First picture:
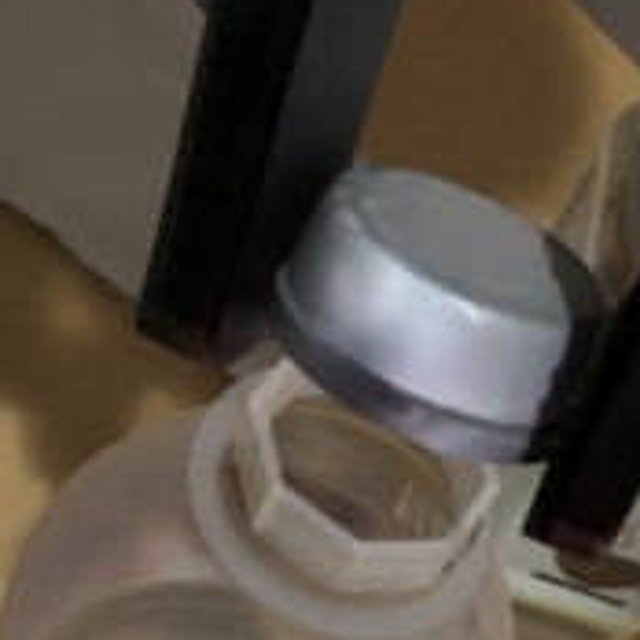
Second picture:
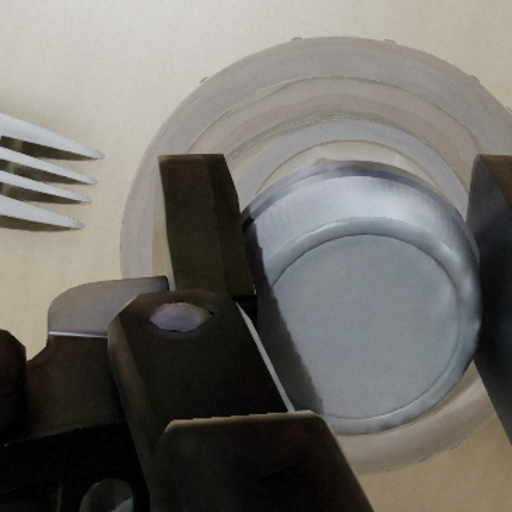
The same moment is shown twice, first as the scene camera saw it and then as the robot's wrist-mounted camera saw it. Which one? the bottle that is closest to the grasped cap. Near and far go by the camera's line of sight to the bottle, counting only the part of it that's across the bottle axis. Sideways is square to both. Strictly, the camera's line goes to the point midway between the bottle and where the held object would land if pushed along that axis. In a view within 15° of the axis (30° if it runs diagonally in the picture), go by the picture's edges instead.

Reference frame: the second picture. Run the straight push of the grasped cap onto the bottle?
No. Tilt the grasped cap's top 7 deg to the left and 22 deg toward the top of the picture, pivoting on its leading end. Shift the grasped cap 4.6 mm toward the top of the picture. Then guide it straight on.
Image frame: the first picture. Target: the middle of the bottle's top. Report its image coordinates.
[379, 442]
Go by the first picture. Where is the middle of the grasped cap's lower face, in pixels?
[429, 363]
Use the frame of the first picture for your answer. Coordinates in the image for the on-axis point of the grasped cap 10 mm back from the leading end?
[471, 258]
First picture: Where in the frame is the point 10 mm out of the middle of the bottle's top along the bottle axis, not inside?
[414, 376]
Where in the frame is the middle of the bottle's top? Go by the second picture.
[347, 247]
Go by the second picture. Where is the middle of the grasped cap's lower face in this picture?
[345, 287]
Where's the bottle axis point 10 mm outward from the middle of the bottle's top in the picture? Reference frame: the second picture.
[348, 245]
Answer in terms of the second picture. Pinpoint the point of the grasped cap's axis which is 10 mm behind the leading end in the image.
[358, 323]
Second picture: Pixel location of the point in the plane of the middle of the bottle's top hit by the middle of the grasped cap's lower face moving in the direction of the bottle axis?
[344, 286]
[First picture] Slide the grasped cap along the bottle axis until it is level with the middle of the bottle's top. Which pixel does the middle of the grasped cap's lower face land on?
[403, 412]
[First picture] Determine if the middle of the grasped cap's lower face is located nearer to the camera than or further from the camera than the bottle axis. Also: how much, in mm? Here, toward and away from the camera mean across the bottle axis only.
4.6 mm further
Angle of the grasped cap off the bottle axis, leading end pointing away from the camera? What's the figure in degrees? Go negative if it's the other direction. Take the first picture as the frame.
-23
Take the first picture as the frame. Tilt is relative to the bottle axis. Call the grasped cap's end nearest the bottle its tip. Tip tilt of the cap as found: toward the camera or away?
As found, the tip is tilted 23° toward the camera.
